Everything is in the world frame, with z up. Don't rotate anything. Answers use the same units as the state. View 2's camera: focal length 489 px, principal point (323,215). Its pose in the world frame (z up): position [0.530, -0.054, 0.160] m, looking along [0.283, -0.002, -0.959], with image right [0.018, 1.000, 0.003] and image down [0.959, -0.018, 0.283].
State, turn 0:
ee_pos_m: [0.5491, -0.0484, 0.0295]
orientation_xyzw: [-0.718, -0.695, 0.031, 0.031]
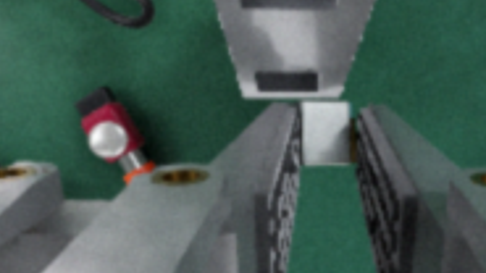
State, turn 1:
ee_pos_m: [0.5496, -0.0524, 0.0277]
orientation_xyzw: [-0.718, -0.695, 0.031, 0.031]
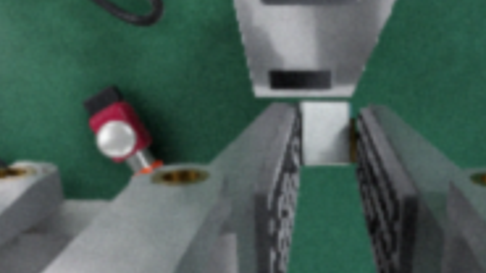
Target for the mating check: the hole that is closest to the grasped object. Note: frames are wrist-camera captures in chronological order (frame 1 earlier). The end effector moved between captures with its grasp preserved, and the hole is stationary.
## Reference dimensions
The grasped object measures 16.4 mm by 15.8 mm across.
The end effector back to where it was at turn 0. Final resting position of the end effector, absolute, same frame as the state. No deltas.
[0.5491, -0.0484, 0.0295]
